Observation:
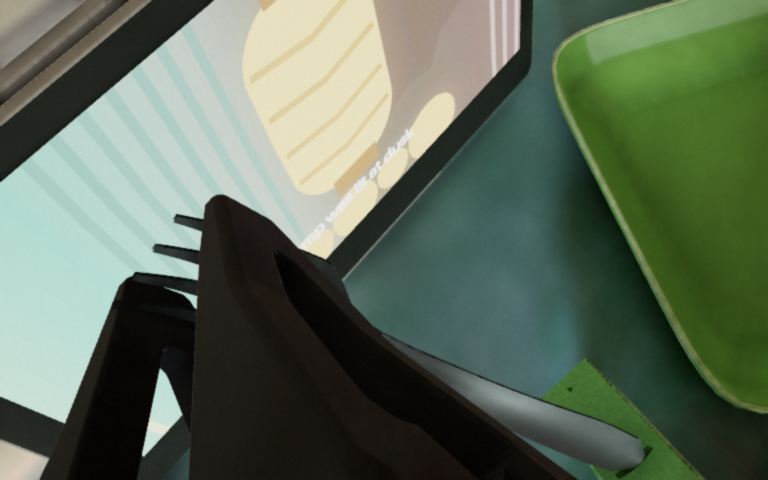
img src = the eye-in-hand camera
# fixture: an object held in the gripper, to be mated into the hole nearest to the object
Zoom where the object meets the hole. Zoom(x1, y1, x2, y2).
zoom(560, 320, 720, 480)
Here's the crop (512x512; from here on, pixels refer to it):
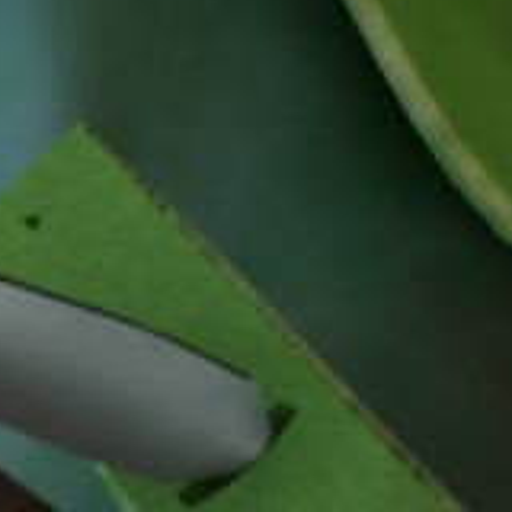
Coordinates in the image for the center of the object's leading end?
(251, 452)
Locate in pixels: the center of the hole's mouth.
(238, 456)
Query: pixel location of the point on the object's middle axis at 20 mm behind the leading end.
(152, 408)
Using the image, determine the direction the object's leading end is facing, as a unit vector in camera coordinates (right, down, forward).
[0.70, 0.40, 0.59]
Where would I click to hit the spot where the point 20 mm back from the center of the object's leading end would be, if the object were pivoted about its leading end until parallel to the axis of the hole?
(179, 394)
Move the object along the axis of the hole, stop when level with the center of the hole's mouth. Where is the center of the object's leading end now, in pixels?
(294, 487)
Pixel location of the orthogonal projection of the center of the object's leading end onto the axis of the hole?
(194, 421)
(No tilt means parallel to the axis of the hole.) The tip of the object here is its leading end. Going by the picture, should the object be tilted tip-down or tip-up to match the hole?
tip-down
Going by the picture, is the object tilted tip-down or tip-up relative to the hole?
tip-up
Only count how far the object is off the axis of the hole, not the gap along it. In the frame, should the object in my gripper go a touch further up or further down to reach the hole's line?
up
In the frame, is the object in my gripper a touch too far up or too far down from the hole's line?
down
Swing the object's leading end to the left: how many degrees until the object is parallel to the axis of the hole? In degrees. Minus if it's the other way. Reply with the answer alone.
9
